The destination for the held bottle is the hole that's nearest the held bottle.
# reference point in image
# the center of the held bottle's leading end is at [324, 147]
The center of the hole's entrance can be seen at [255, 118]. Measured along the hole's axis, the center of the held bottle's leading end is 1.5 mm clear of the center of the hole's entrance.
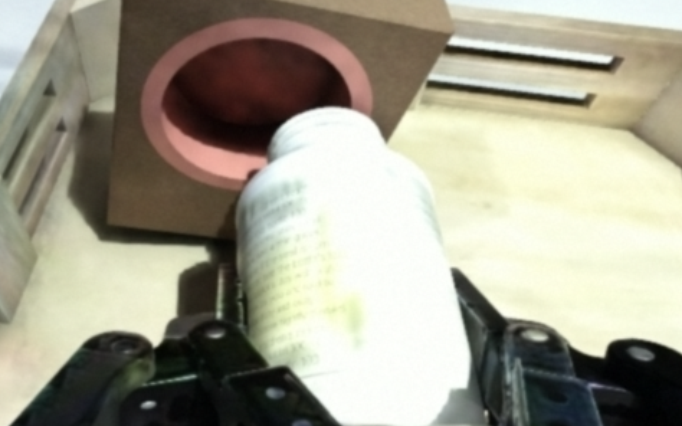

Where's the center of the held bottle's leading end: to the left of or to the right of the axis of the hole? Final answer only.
Right
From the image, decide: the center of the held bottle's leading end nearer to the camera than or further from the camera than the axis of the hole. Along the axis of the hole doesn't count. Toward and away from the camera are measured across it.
Further
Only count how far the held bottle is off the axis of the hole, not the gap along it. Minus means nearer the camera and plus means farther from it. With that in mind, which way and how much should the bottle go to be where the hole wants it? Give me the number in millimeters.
-13.8 mm
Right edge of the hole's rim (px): [351, 108]
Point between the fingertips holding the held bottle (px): [333, 293]
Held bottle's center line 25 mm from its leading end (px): [332, 211]
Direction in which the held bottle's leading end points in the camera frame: [0.00, -0.83, 0.56]
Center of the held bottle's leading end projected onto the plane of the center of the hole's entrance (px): [324, 143]
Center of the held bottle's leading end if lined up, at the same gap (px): [256, 121]
